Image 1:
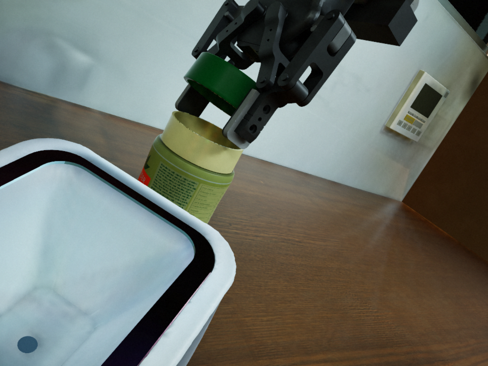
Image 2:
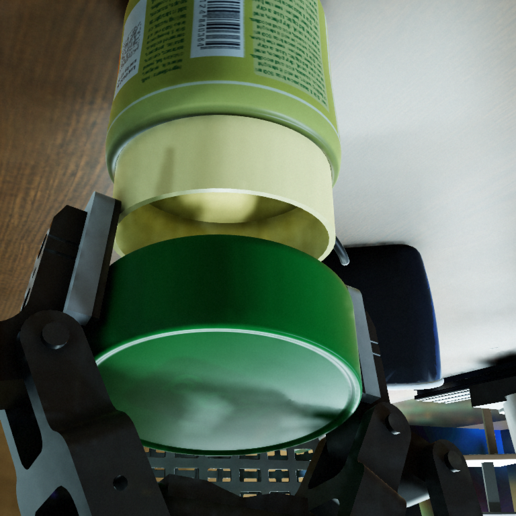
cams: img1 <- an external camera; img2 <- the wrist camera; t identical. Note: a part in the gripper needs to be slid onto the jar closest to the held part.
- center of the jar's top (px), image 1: (208, 130)
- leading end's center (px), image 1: (221, 104)
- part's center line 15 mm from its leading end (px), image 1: (232, 88)
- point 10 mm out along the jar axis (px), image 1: (214, 118)
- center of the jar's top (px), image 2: (223, 245)
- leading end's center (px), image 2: (221, 322)
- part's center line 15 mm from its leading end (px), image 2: (220, 374)
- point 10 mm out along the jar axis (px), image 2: (222, 279)
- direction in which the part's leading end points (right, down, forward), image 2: [-0.02, -0.76, 0.64]
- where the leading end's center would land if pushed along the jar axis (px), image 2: (222, 245)
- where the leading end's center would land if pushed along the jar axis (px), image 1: (208, 130)

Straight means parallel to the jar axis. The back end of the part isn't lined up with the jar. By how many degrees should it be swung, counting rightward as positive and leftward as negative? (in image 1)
-8°

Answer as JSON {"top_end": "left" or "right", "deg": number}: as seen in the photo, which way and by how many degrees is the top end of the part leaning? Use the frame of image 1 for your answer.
{"top_end": "right", "deg": 8}

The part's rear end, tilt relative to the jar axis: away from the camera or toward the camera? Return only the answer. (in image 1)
away

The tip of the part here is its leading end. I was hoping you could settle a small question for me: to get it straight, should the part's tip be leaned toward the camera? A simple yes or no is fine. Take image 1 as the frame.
No

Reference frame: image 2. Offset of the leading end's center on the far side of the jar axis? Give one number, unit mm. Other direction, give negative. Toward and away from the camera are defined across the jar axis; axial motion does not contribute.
0.4
